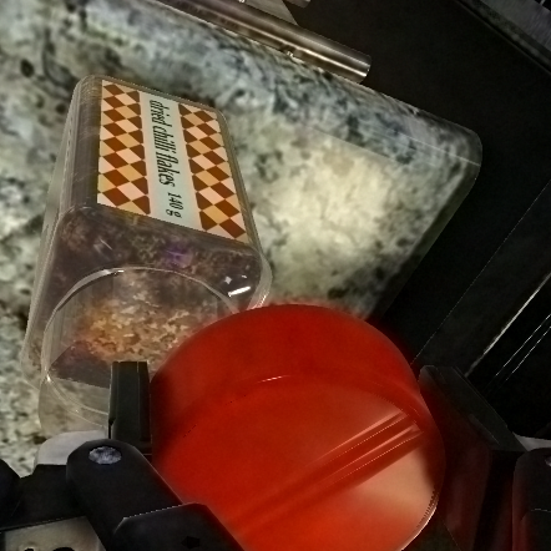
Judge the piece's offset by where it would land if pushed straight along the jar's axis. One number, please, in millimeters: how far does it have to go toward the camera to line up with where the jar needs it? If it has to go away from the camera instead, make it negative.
-8.1 mm

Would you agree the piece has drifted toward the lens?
Yes

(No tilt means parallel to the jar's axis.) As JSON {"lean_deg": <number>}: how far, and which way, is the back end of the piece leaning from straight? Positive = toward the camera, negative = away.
{"lean_deg": 5}

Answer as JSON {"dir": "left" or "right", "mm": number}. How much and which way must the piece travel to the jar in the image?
{"dir": "left", "mm": 28.1}

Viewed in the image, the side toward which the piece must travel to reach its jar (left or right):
Left

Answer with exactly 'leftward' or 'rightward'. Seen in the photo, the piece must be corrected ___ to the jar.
leftward
